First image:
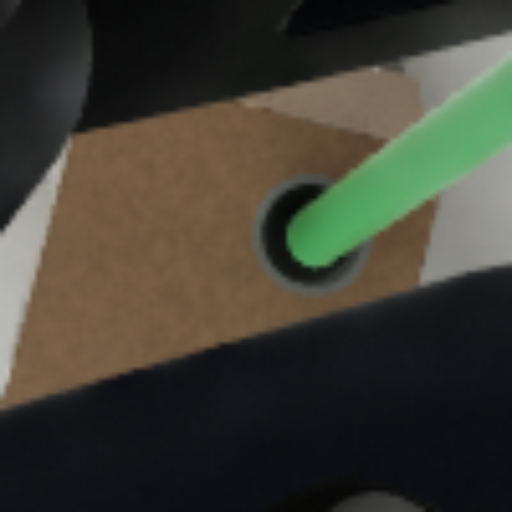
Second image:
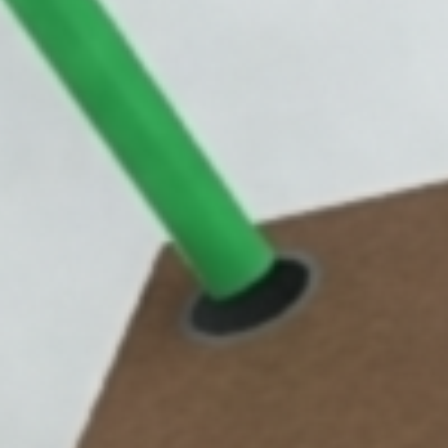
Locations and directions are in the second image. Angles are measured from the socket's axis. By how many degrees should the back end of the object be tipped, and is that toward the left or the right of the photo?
10.0°, toward the right.
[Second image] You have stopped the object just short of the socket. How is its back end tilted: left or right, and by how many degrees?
Left, 10.0°
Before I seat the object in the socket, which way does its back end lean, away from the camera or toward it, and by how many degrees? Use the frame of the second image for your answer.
Away from the camera, by 12.1 degrees.
